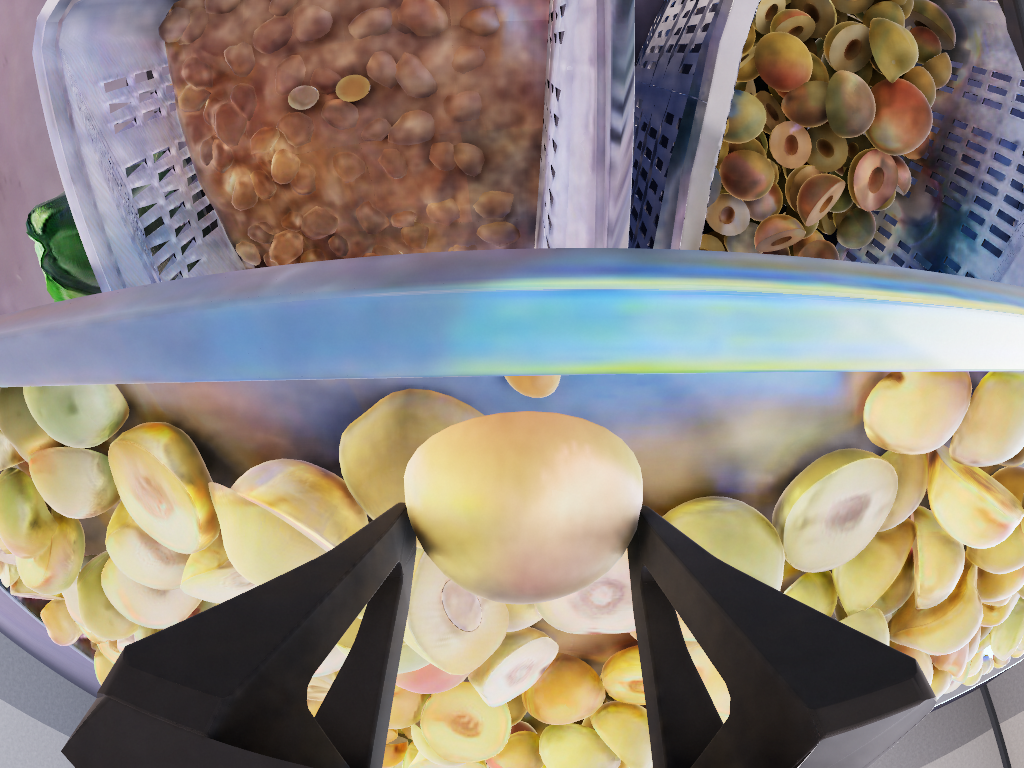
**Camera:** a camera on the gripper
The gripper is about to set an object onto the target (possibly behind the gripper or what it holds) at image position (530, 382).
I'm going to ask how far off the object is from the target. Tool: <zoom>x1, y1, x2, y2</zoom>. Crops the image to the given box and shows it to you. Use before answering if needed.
<zoom>320, 290, 730, 700</zoom>
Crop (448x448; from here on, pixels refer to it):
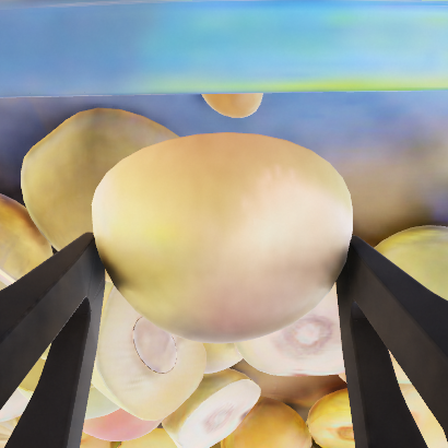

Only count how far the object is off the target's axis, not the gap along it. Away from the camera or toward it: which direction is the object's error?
Toward the camera.

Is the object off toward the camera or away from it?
toward

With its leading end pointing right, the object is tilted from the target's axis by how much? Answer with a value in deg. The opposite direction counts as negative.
0

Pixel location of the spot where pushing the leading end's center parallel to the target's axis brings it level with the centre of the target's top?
[223, 90]

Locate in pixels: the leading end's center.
[223, 221]

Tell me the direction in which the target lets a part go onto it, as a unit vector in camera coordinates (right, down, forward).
[0.02, -0.62, 0.78]

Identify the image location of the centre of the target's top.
[230, 101]

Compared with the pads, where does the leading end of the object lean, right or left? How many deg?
0 degrees

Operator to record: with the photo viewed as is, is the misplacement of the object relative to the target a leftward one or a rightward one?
Leftward

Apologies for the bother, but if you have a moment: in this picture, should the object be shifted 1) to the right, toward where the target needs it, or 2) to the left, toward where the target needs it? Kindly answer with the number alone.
1

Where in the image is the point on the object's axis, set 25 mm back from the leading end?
[223, 328]

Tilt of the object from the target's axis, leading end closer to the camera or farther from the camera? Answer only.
closer

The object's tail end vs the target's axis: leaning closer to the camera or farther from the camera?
farther

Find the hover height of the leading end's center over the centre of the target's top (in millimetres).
46 mm

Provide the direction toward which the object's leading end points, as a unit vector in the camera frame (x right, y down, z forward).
[0.02, -0.68, 0.73]

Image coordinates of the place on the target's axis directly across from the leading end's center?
[232, 232]
